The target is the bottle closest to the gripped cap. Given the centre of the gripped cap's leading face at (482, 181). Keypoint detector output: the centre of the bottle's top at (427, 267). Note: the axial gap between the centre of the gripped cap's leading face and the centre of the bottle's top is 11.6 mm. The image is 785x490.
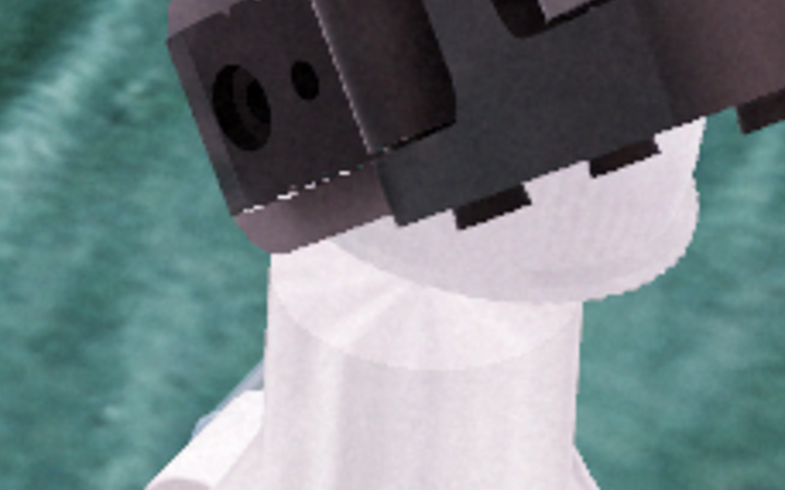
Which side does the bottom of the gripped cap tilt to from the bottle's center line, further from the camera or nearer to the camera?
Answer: nearer
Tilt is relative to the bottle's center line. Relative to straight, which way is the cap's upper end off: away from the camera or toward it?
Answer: Its upper end is off away from the camera.
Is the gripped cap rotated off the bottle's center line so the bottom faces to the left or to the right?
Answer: left
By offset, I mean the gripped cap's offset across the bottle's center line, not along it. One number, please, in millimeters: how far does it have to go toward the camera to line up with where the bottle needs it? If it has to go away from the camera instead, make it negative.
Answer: -3.3 mm
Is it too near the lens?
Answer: Yes
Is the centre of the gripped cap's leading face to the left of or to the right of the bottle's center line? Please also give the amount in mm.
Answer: right, 4.1 mm
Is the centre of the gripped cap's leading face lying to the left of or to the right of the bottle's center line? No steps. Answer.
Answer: right
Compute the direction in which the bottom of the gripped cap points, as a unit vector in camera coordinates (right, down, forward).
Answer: [-0.18, 0.81, 0.56]
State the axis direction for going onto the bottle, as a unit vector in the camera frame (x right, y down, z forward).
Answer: [-0.05, 0.78, 0.63]
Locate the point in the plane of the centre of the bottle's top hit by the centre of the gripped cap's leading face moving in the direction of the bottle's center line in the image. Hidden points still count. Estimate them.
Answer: (476, 295)
